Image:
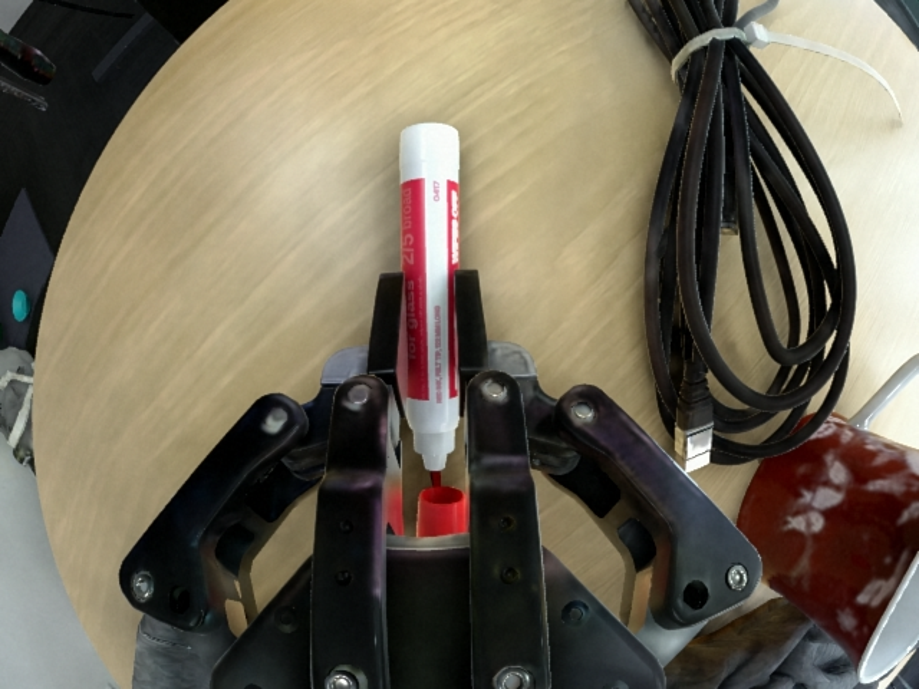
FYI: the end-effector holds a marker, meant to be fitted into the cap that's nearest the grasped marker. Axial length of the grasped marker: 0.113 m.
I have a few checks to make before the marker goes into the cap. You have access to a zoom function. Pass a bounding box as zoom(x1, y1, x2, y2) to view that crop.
zoom(370, 420, 520, 570)
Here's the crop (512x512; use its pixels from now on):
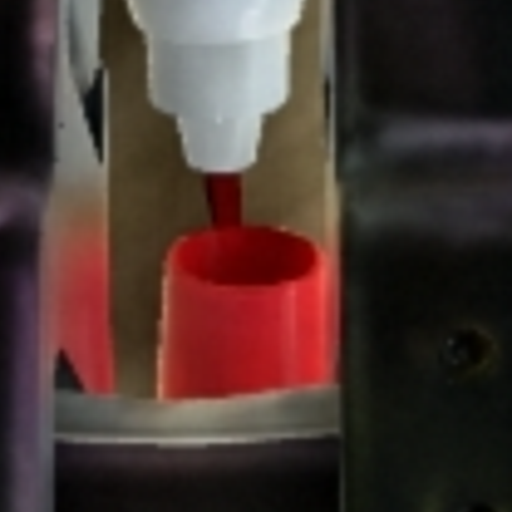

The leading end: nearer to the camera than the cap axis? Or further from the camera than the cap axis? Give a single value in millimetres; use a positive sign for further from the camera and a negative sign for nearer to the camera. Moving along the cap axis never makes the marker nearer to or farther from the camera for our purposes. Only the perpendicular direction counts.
-2.0
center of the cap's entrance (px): (245, 256)
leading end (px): (225, 223)
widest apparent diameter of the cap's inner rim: 141 px
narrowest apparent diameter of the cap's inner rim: 60 px
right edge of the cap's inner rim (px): (317, 255)
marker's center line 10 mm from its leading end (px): (221, 128)
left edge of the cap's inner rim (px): (174, 257)
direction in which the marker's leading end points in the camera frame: [0.02, 0.99, 0.12]
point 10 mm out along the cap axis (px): (244, 164)
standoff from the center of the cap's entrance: 4.6 mm
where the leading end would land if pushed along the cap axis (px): (226, 266)
